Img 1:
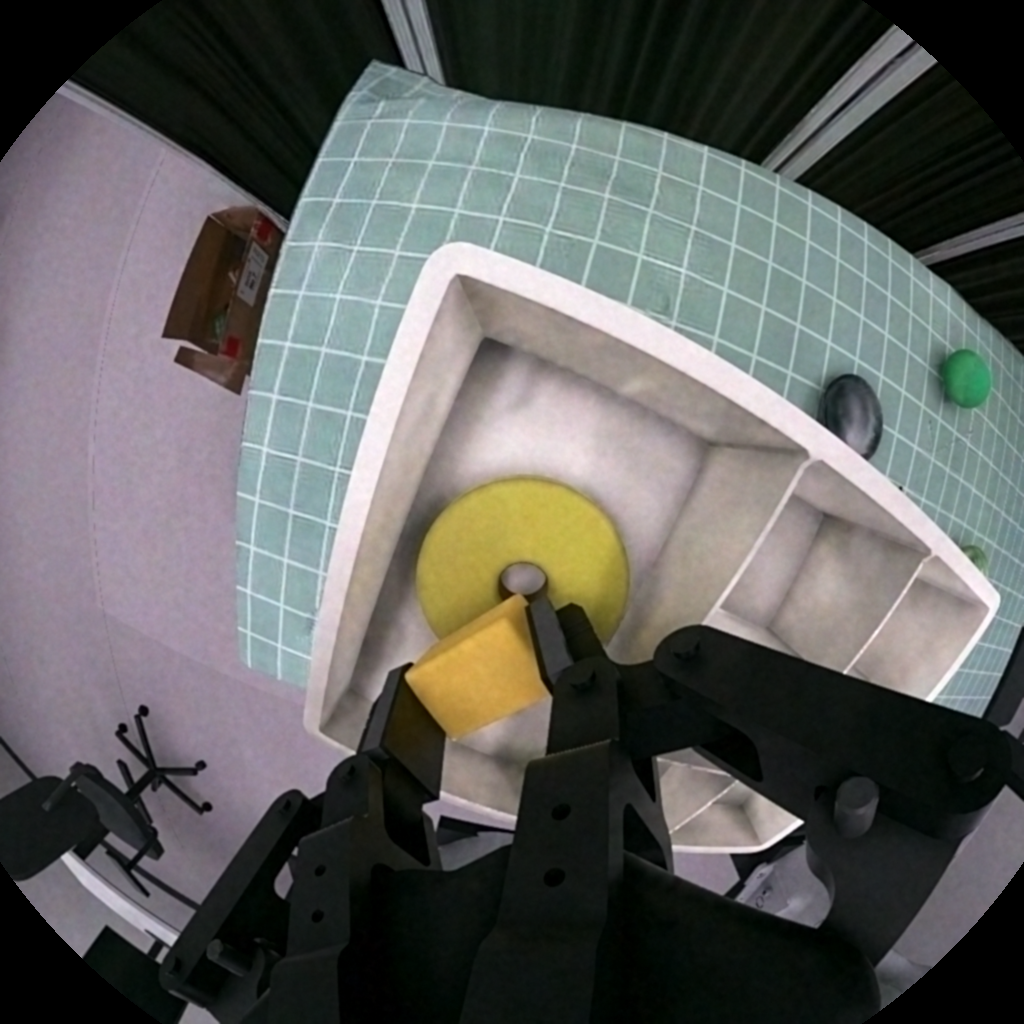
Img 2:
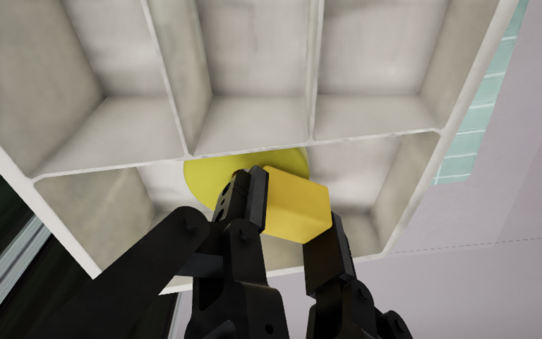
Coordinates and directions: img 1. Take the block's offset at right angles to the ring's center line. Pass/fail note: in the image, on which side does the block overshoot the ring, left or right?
Left

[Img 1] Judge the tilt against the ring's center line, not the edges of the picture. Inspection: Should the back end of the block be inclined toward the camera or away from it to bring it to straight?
The back end should be inclined 3.3° away from the camera.

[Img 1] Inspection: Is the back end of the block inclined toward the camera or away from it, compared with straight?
The back end is inclined 3.3° toward the camera.

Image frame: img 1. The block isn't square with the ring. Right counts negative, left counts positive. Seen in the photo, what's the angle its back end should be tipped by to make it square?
-9.4°

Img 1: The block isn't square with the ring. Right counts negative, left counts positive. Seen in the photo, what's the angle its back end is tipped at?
9.4°

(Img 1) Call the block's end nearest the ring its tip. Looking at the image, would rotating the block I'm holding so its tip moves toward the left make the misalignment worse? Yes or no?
No

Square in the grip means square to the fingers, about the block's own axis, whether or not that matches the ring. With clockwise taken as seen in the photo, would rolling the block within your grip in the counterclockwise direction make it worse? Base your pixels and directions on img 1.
Yes

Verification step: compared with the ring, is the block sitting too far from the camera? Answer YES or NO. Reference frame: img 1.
YES

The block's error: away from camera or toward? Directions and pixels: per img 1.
Away from the camera.
